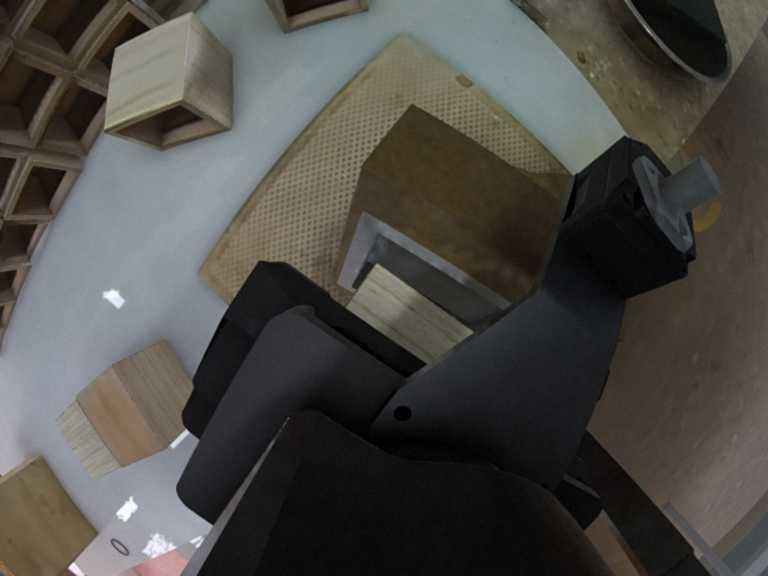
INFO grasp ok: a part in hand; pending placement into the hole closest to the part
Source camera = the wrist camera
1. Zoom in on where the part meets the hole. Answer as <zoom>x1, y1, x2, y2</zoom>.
<zoom>290, 140, 630, 480</zoom>
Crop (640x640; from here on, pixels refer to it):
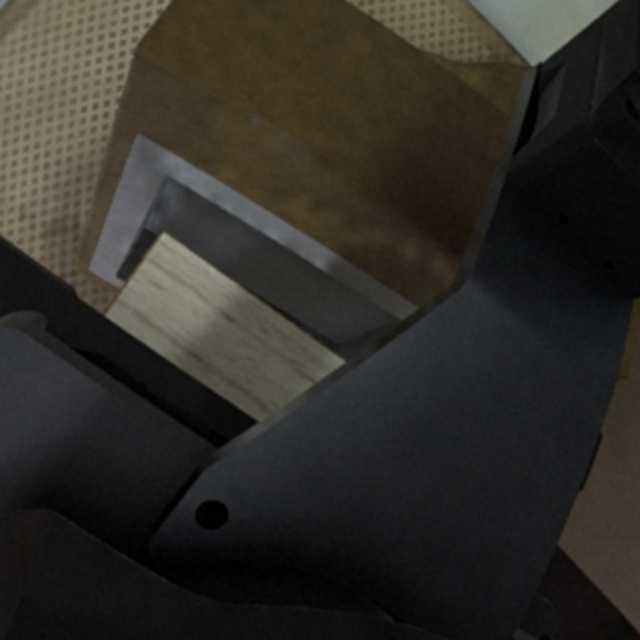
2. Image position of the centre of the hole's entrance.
[259, 310]
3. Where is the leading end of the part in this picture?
[252, 352]
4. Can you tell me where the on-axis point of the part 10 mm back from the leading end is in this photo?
[234, 380]
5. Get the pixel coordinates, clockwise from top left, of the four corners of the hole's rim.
[166, 174], [456, 356], [315, 394], [114, 276]
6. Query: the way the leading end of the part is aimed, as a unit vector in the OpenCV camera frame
[0.54, -0.79, 0.30]
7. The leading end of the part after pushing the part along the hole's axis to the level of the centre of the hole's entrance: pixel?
[268, 320]
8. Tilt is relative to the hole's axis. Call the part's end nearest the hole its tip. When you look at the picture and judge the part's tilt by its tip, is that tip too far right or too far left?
The tip is too far right.
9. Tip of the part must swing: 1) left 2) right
1
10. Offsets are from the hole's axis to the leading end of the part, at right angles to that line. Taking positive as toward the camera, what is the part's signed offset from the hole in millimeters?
-4.1 mm
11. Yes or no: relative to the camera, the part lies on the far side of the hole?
Yes
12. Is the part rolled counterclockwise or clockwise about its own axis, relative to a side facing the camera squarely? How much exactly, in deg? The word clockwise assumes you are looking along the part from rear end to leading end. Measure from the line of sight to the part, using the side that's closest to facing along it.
12° clockwise
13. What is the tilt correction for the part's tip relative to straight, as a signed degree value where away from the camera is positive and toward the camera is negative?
+2°
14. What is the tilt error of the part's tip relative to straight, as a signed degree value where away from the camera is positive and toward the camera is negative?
-2°
